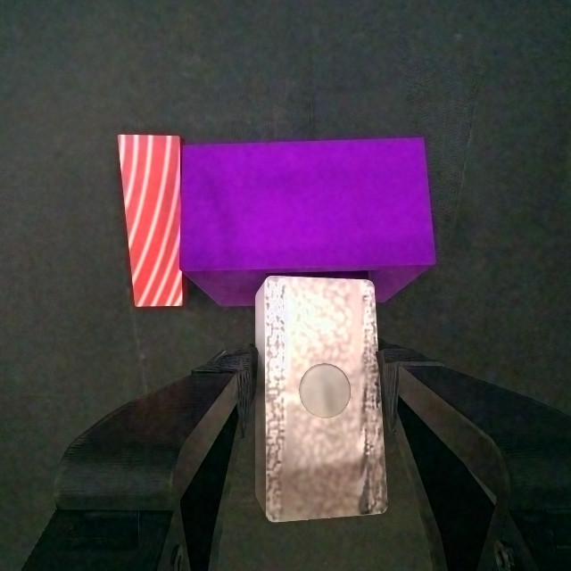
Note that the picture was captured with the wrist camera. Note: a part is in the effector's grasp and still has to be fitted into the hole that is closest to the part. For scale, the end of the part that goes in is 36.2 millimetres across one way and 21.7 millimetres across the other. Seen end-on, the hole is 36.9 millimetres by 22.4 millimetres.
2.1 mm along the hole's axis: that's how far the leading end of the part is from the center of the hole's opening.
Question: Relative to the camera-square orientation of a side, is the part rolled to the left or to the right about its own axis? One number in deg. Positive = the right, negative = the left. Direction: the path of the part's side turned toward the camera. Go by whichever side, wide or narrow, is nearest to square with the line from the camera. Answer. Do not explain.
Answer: 15
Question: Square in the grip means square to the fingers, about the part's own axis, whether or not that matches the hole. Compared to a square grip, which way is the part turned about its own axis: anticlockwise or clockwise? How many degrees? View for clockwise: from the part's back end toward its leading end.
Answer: 13° clockwise
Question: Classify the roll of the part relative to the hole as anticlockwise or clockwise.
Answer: clockwise
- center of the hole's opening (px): (321, 279)
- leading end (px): (311, 285)
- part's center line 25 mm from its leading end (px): (313, 358)
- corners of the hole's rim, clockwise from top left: (265, 273), (381, 270), (369, 284), (269, 287)
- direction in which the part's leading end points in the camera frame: [-0.01, -0.97, 0.22]
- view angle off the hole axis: 78°
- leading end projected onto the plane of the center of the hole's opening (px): (311, 279)
